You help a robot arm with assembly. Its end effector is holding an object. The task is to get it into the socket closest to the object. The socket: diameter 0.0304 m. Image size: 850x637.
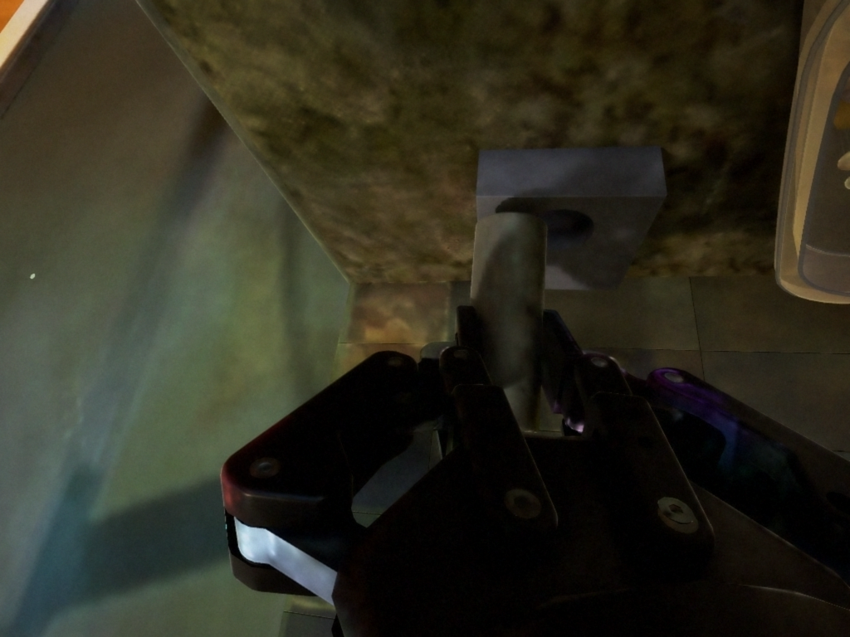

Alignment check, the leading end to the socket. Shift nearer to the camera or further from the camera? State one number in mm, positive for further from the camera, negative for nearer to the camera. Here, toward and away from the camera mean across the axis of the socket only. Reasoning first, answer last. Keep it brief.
Leading end at (511,226), socket at (557,231)
Gap along the axis ≈ 11.9 mm
Pushed straight in, it lands at (511,202)
Its miss has a component of 30.9 px nearer to the camera
Scale that way ≈ 1.47 px/mm
Offset = 30.9 / 1.47 = 21.0 mm
Final answer: 21.0
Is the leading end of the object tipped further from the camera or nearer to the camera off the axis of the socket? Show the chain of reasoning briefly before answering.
If it were straight, the object would be seen about 54° from end-on
It's seen about 66° from end-on
Its rear end leans 66 - 54 = 12° further from the camera, so its leading end points nearer to the camera
Final answer: Nearer
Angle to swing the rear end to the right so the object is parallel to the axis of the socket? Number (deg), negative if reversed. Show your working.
Leading end at (511,226)
50 mm back along its center line: (503,352)
If it were straight, that would be at (507,345)
The difference has a component of 5.3 px to the left
At about 2.83 px/mm, that's 5.3 / 2.83 = 1.9 mm
Its rear end leans asin(1.9 / 50) = 2° that way, so its leading end points to the right
Final answer: 2
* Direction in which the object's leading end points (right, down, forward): [0.09, -0.97, 0.21]
